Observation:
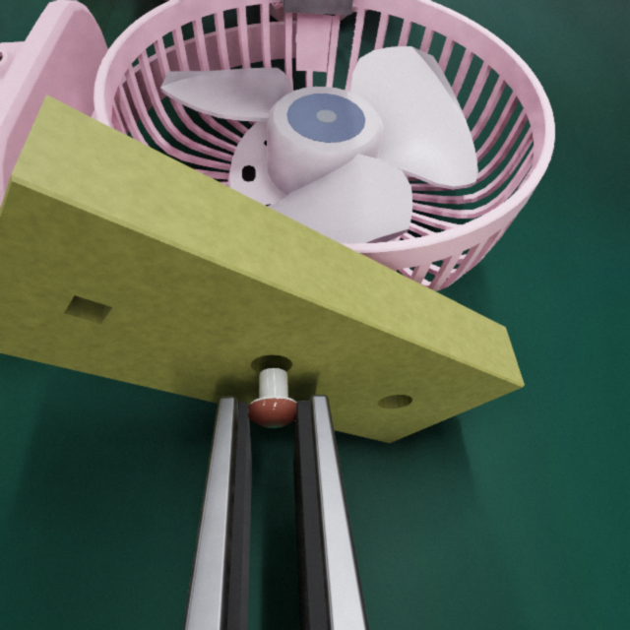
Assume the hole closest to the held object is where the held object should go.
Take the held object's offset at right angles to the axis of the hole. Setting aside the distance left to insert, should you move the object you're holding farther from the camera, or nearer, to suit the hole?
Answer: Nearer
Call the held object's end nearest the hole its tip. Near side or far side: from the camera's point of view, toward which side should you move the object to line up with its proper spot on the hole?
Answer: Near side
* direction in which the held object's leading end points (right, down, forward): [-0.06, -0.83, 0.56]
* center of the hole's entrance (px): (271,365)
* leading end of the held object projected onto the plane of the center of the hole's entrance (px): (273,368)
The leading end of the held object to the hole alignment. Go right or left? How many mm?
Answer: 0 mm
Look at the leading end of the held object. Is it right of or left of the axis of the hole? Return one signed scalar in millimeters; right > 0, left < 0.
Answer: 0
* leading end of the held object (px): (273,374)
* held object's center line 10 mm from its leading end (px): (273,413)
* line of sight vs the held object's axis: 63°
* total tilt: 0°
